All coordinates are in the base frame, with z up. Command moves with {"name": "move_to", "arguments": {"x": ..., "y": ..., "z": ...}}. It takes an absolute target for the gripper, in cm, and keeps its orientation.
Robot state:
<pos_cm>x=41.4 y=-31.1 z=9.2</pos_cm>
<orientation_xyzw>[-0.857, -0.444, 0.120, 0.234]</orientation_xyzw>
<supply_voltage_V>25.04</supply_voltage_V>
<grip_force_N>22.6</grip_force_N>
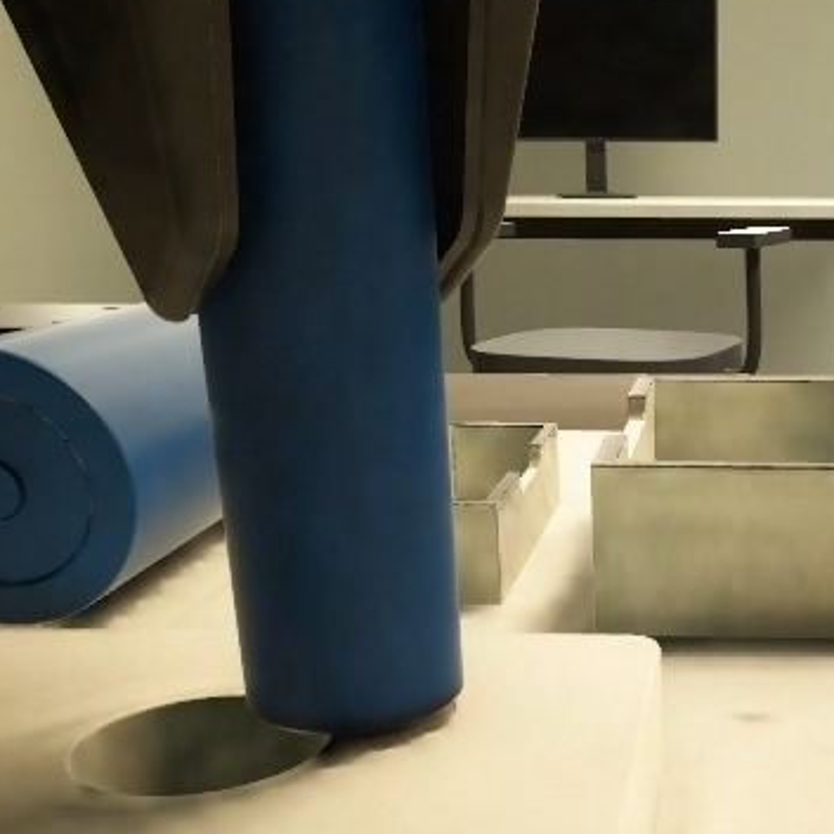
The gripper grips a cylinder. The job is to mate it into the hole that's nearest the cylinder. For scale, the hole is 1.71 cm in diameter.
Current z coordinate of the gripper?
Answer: 9.2 cm

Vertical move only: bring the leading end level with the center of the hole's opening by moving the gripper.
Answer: {"name": "move_to", "arguments": {"x": 41.4, "y": -31.1, "z": 9.1}}
